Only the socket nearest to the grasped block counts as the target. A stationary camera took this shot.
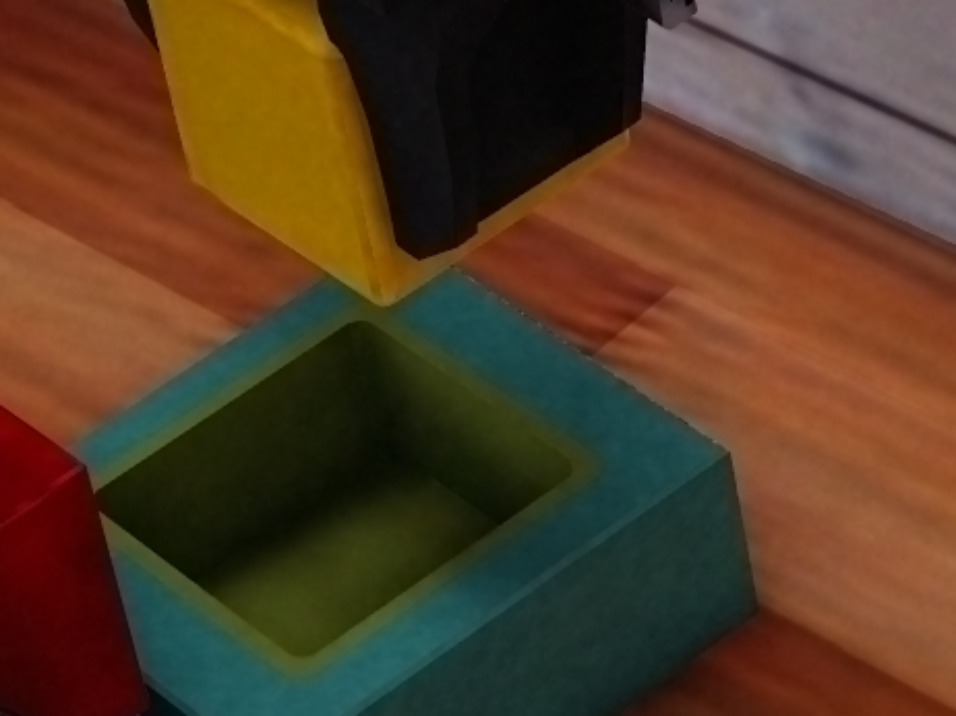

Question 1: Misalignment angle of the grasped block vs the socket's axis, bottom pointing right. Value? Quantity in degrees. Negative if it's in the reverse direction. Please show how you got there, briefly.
Bottom at (410, 166)
10 mm back along its center line: (392, 79)
If it were straight, that would be at (392, 80)
The difference has a component of 0.6 px right
At about 11.3 px/mm, that's 0.6 / 11.3 = 0.1 mm
Its tail end leans asin(0.1 / 10) = 1° that way, so its bottom points left
So: -1
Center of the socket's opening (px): (331, 483)
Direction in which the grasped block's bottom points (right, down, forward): [0.14, 0.74, 0.66]
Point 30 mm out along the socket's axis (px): (272, 241)
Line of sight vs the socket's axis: 48 degrees
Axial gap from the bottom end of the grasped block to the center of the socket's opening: 34.8 mm
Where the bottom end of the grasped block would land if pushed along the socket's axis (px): (473, 449)
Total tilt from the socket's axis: 1 degree
